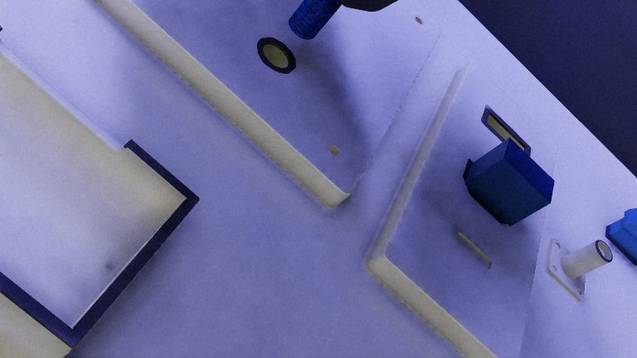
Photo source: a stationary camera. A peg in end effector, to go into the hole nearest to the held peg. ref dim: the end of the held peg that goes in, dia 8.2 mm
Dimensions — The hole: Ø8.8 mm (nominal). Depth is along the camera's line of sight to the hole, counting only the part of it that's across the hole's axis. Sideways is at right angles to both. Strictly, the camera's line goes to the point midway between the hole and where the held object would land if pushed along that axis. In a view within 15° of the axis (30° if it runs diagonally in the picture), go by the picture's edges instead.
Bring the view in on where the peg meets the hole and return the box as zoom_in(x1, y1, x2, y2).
zoom_in(230, 0, 340, 110)
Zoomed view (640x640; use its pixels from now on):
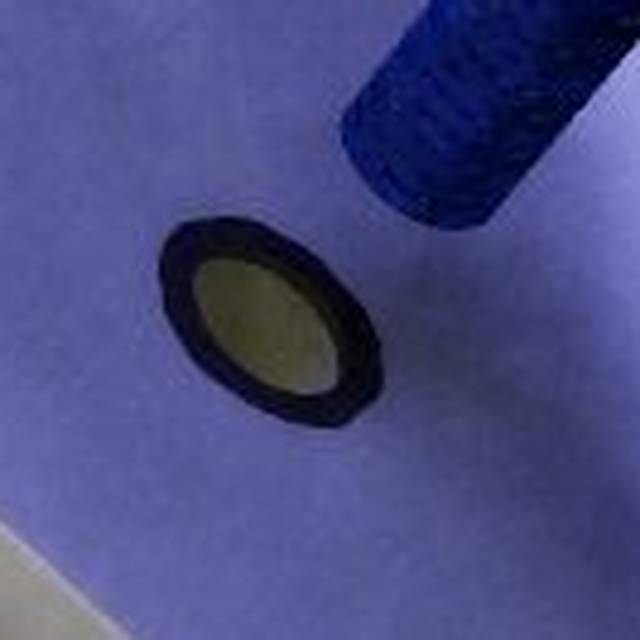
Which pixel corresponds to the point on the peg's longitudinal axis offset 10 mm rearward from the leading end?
(535, 18)
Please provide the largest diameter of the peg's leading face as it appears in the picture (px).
181
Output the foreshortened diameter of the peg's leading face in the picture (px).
105
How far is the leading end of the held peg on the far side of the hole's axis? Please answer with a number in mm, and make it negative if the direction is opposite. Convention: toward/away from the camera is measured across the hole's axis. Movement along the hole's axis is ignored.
-1.6
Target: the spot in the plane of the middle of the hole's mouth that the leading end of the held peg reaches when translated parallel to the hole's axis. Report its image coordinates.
(265, 341)
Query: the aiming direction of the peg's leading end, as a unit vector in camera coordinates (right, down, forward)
[-0.54, 0.48, 0.70]
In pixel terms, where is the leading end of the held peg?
(418, 163)
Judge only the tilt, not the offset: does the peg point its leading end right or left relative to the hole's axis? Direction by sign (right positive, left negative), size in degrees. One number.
1.5
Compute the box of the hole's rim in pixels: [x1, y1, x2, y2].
[193, 246, 348, 394]
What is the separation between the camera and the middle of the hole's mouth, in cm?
18.8 cm
